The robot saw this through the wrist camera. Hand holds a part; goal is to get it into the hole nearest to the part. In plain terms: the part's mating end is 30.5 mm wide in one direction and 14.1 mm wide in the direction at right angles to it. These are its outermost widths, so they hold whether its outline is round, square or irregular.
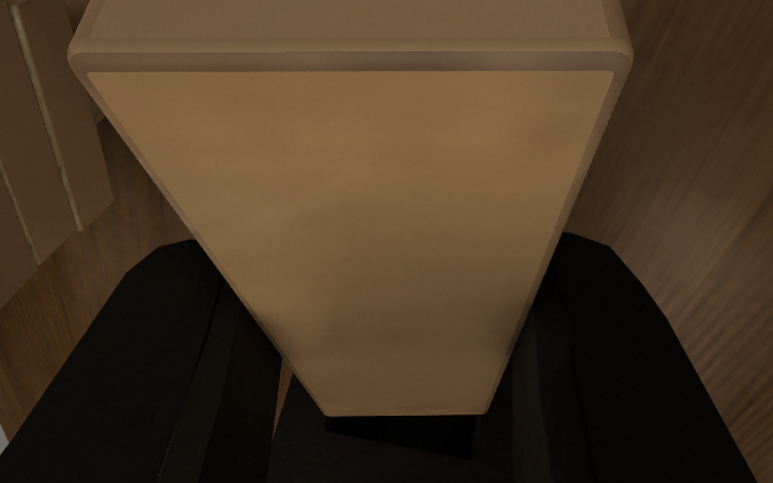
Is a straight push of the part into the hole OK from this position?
Not yet. Turn the part 11 deg clockwise, as seen from its tail end. Then guide it straight in.
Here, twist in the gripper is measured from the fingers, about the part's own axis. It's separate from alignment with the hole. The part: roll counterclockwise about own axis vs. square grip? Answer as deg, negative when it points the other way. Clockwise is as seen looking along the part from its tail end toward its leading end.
1
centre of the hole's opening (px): [407, 404]
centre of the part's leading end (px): [406, 378]
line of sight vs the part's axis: 14 deg
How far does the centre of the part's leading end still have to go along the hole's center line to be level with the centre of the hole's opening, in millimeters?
Can't tell exactly from nearly end-on: about 10 to 25 mm. A side view would help.
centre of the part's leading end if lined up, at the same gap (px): [407, 381]
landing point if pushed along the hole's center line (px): [406, 401]
